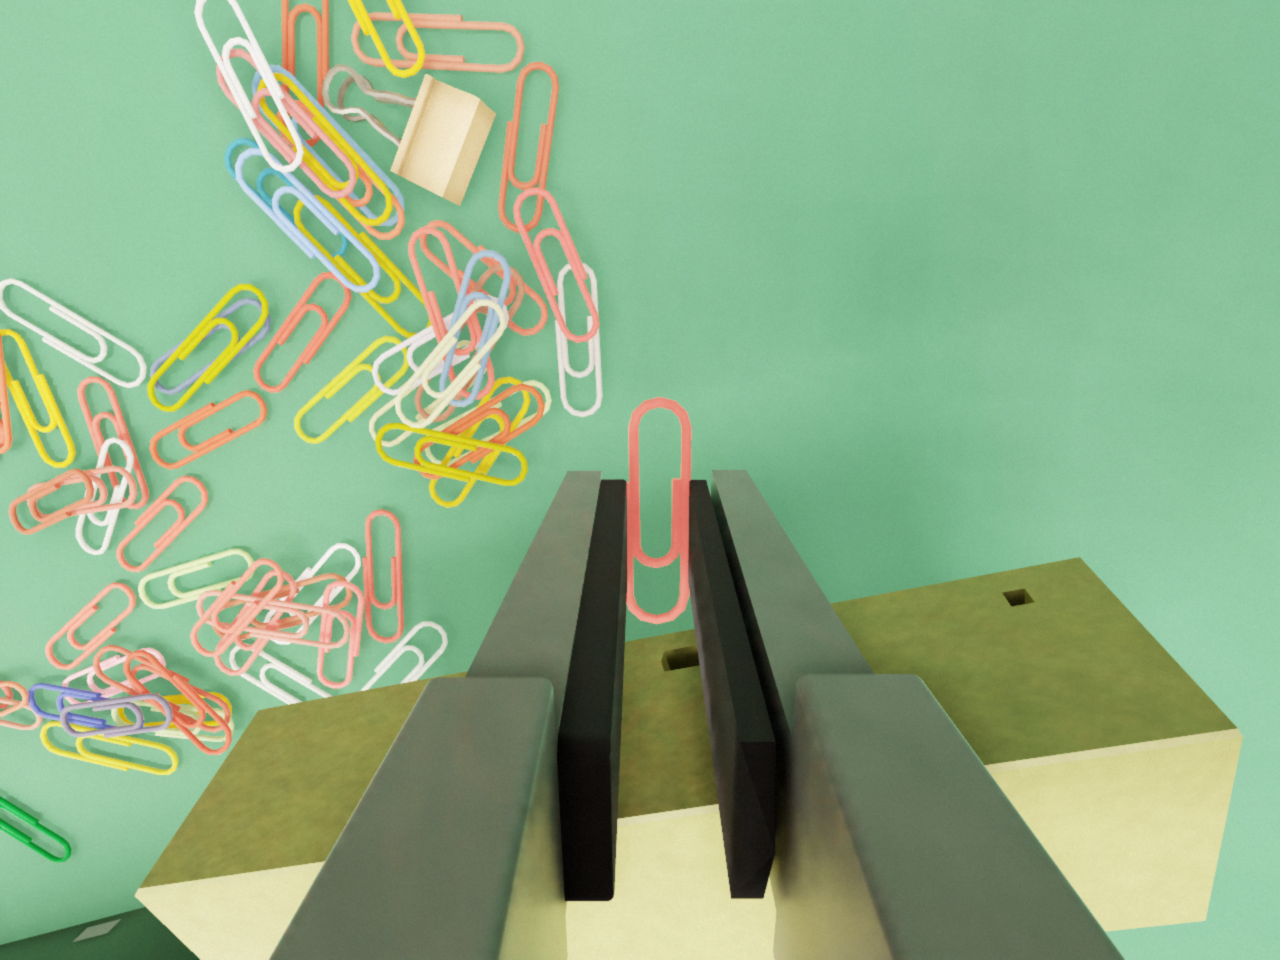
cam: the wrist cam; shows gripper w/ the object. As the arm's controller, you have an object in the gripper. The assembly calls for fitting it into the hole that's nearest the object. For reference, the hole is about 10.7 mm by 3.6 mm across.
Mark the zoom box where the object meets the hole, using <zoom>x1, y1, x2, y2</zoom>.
<zoom>520, 410, 890, 780</zoom>
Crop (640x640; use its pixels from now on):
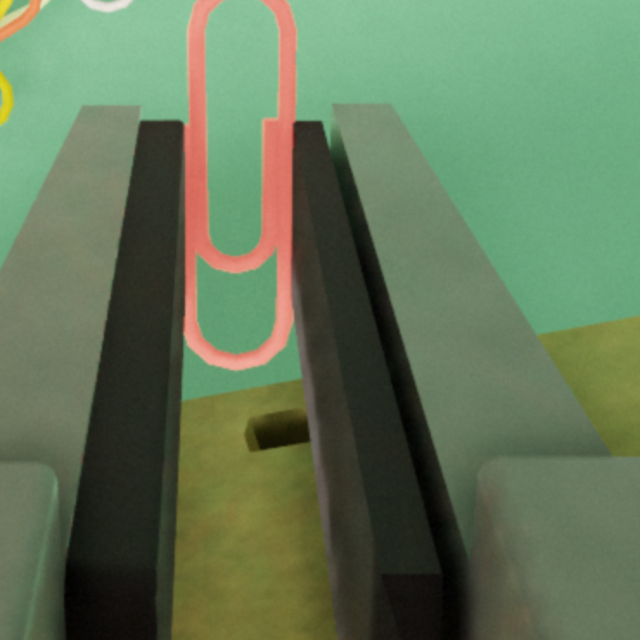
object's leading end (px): (236, 370)
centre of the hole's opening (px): (315, 422)
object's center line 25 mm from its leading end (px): (235, 17)
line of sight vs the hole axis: 48°
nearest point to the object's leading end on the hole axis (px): (296, 359)
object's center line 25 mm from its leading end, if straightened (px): (134, 61)
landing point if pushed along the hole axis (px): (257, 433)

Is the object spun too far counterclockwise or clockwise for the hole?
Counterclockwise

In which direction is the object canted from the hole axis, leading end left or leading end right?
left

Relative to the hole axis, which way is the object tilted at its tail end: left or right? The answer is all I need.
right

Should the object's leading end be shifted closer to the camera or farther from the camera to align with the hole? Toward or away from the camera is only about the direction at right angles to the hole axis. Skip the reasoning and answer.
closer

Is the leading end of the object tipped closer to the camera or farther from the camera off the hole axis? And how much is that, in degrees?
closer, 15°

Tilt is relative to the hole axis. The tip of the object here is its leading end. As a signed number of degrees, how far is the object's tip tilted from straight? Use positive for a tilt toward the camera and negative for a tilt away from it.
+15°
